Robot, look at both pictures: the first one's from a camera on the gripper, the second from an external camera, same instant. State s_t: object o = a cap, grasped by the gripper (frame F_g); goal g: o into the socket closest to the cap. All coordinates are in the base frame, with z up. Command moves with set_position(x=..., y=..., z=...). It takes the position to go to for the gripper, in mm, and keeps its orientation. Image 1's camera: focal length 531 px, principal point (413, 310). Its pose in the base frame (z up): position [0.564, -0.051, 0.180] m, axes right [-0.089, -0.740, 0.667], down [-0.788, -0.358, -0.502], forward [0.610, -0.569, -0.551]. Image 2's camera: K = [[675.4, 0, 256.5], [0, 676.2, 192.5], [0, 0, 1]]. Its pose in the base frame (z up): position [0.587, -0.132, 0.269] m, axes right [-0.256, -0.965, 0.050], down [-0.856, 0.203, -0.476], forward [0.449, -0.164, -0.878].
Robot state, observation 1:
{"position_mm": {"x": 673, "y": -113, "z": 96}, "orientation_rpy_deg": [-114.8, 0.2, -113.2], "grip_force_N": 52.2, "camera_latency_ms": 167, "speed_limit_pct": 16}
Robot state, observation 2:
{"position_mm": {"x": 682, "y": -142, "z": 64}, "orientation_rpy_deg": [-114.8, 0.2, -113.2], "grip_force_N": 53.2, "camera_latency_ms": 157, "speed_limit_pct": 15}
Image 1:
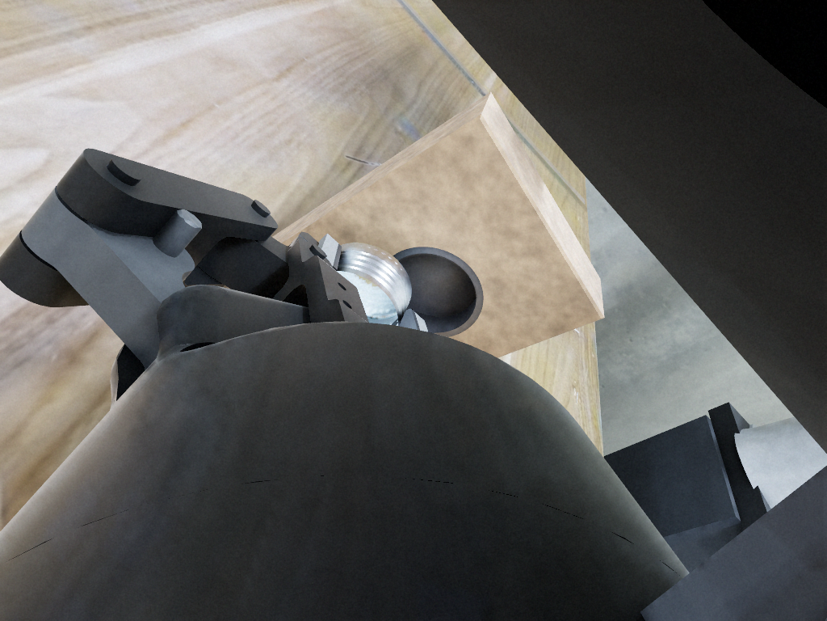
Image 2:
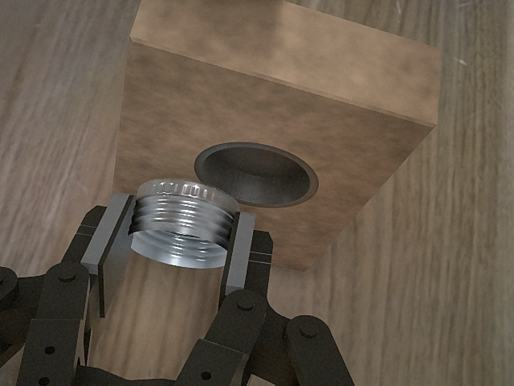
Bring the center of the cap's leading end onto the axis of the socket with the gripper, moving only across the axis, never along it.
set_position(x=673, y=-162, z=74)

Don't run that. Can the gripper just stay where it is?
set_position(x=682, y=-142, z=64)

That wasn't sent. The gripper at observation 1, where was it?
{"x": 673, "y": -113, "z": 96}

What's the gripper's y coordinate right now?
-142 mm
